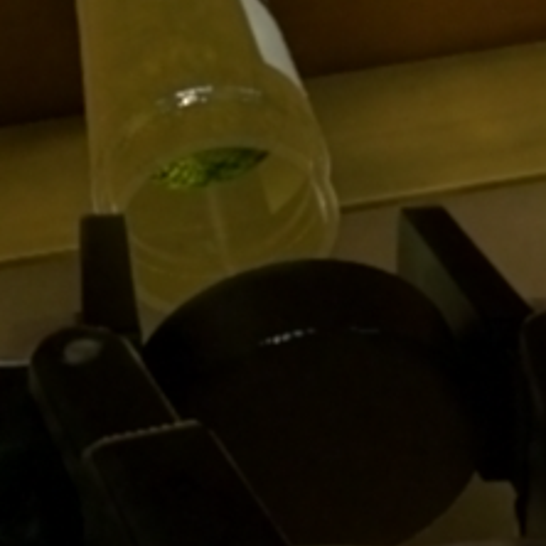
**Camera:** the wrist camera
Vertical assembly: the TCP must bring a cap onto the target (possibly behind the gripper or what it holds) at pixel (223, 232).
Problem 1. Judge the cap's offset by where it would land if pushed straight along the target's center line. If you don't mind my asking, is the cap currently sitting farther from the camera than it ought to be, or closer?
closer

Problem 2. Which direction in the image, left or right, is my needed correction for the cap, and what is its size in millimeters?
Left, 4 mm

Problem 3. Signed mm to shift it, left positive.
4 mm

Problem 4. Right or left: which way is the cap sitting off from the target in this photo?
right
